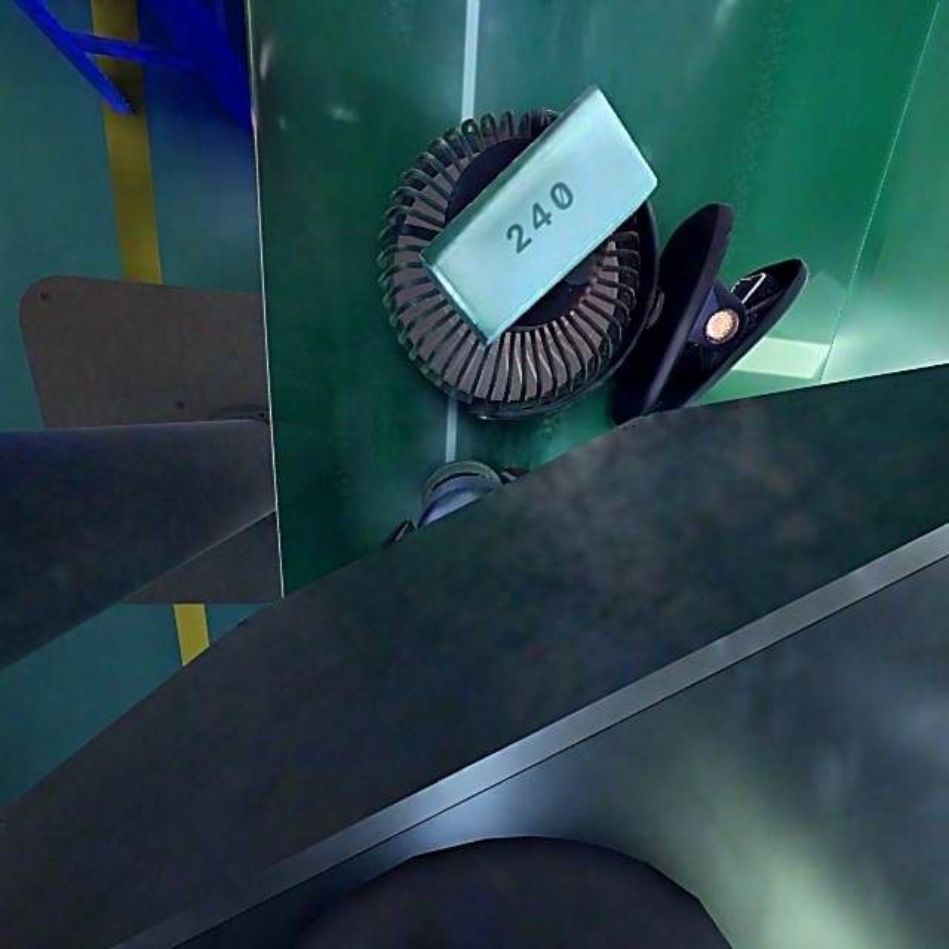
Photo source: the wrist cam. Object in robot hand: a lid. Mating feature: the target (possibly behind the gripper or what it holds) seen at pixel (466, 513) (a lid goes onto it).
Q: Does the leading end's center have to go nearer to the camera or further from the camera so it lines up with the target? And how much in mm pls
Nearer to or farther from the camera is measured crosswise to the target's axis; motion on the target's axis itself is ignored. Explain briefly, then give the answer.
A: Leading end at (470, 525), target at (466, 513)
Gap along the axis ≈ 18.0 mm
Pushed straight on, it lands at (467, 514)
Its miss has a component of 1.8 px further from the camera
Scale that way ≈ 1.43 px/mm
Offset = 1.8 / 1.43 = 1.3 mm
Answer: Nearer, 1.3 mm
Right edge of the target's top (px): (509, 503)
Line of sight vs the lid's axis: 26 degrees
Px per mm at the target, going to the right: 1.5
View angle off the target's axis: 20 degrees
